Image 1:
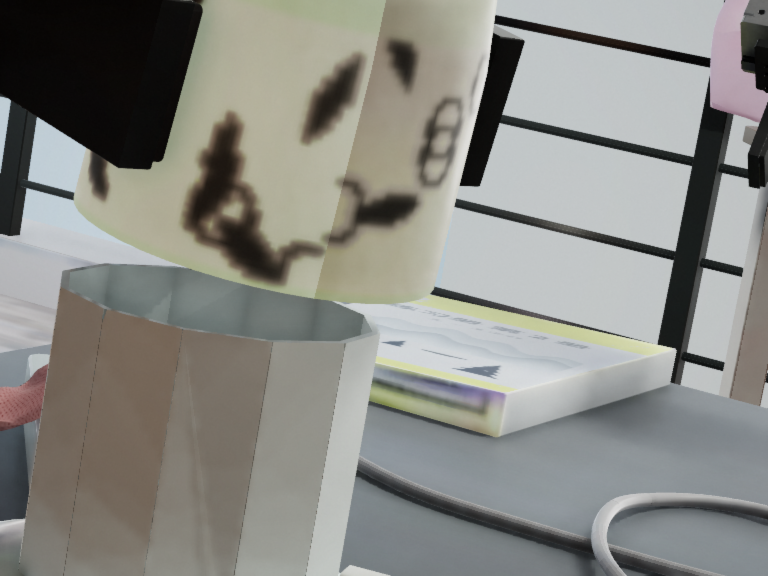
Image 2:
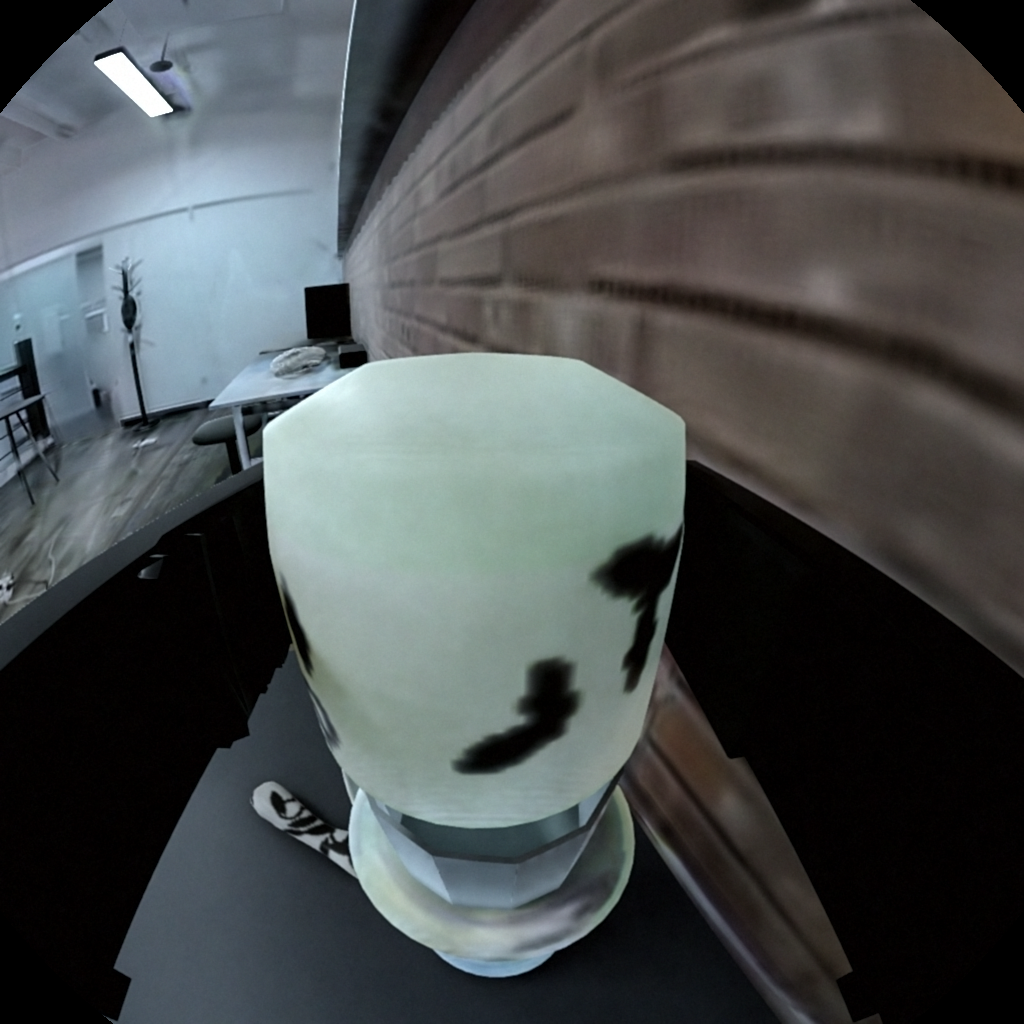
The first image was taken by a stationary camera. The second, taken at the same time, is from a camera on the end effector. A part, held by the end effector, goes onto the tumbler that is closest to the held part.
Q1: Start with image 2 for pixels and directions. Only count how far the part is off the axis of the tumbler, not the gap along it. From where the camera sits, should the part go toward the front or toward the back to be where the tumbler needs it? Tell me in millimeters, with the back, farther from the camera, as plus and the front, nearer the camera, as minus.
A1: -5 mm

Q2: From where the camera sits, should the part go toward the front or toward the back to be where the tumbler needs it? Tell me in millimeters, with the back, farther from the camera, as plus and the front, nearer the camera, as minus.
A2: -5 mm

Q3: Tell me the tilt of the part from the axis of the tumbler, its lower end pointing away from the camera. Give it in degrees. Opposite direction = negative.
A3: -6

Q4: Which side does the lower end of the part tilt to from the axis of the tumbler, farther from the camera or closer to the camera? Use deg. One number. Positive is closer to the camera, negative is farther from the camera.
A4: 6
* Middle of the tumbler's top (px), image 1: [220, 301]
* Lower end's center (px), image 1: [255, 239]
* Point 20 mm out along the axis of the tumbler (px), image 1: [238, 192]
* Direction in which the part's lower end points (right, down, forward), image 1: [-0.25, 0.94, 0.24]
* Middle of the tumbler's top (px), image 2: [488, 737]
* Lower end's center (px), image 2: [481, 683]
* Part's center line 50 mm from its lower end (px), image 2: [474, 432]
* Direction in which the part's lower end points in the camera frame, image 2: [-0.01, 0.92, 0.39]
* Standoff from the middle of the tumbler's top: 13 mm
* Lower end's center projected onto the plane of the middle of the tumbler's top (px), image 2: [482, 718]
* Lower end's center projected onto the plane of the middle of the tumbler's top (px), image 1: [244, 308]
